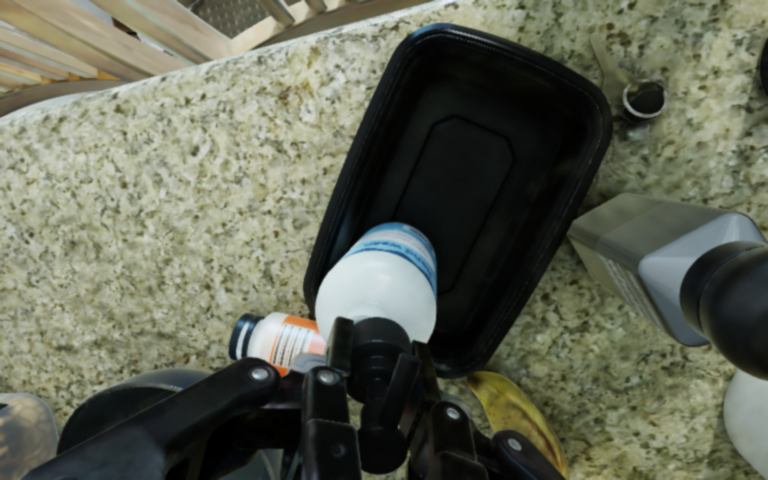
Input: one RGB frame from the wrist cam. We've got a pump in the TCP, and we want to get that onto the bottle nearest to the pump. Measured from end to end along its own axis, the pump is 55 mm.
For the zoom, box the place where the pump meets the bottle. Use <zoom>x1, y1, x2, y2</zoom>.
<zoom>230, 230, 480, 480</zoom>
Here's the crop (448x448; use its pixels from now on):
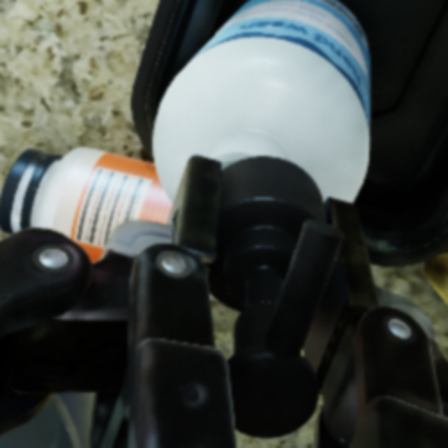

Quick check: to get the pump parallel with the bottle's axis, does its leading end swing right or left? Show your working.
Leading end at [263, 209]
50 mm back along its center line: [266, 376]
If it were straight, that would be at [219, 349]
The difference has a component of 53.8 px right
At about 6.27 px/mm, that's 53.8 / 6.27 = 8.6 mm
Its back end leans asin(8.6 / 50) = 10° that way, so its leading end points left
Answer: Right

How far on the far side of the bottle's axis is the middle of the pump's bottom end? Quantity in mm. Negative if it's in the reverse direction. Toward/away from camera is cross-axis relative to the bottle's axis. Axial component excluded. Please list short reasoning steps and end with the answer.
Leading end at [263, 209], bottle at [239, 196]
Gap along the axis ≈ 20.4 mm
Pushed straight on, it lands at [274, 174]
Its miss has a component of 33.3 px to the near side
Scale that way ≈ 3.63 px/mm
Offset = 33.3 / 3.63 = 9.2 mm
Answer: -9.2

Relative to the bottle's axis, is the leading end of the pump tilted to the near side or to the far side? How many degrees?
Near side, 3°

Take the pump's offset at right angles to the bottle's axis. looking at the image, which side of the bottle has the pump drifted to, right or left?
right

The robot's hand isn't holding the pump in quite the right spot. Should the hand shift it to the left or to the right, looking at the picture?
It should shift it to the left.

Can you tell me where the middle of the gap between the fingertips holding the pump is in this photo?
[261, 211]

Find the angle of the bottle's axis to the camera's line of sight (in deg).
27°

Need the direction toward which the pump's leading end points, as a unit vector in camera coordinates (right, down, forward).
[-0.03, -0.28, 0.96]

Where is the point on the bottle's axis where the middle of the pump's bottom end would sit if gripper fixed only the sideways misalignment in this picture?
[224, 234]
